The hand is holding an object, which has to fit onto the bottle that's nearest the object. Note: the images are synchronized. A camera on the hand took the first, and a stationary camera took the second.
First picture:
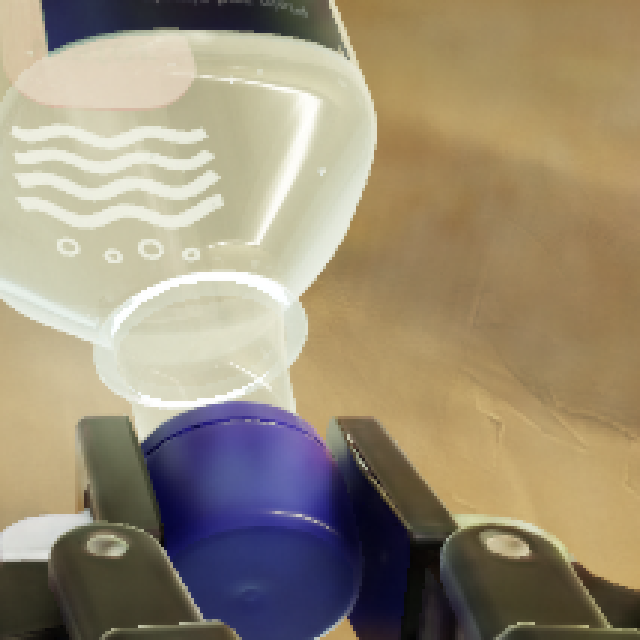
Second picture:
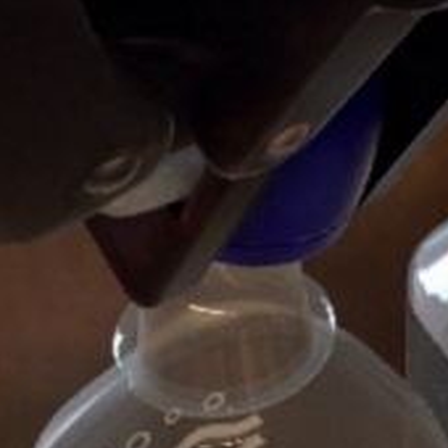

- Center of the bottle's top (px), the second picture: [215, 231]
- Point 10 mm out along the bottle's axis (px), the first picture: [233, 503]
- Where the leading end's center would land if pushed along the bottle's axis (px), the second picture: [251, 243]
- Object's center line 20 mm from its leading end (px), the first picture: [248, 585]
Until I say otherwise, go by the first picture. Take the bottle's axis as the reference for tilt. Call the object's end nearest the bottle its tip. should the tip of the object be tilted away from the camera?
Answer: no
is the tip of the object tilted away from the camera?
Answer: yes
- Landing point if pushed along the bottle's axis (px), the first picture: [214, 422]
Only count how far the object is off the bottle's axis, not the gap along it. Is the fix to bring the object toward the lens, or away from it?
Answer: Away from the lens, 6 mm.
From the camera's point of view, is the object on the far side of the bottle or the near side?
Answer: The near side
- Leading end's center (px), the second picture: [247, 192]
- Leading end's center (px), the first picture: [225, 474]
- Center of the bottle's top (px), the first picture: [221, 444]
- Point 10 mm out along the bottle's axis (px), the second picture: [208, 172]
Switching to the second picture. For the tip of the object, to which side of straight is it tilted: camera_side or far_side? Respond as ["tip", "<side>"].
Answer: ["tip", "far_side"]
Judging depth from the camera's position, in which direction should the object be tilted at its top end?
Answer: Away from the camera's position
